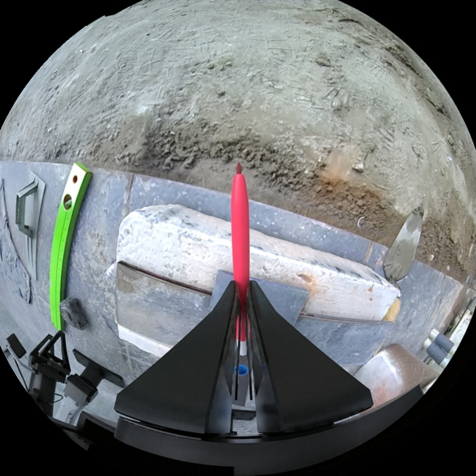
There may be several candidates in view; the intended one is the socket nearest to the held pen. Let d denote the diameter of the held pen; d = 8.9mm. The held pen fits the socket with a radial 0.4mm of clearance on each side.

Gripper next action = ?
Swing the held pen's back end 3° to the right and 8° away from the viewer, pivoting on its leading end. Shift the held pen 5.8 mm toward the viewer. Then push it straight in.

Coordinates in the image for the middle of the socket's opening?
(241, 369)

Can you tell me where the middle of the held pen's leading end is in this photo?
(242, 352)

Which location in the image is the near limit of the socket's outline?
(240, 374)

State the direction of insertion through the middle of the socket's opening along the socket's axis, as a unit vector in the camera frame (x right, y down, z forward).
[-0.05, 0.98, 0.20]

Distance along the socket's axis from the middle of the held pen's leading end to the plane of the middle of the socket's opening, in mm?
17.0 mm

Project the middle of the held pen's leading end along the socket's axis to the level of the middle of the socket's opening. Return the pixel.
(241, 364)

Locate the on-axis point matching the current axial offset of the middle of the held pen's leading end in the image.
(242, 357)

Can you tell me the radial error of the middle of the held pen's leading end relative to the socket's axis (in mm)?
5.8 mm
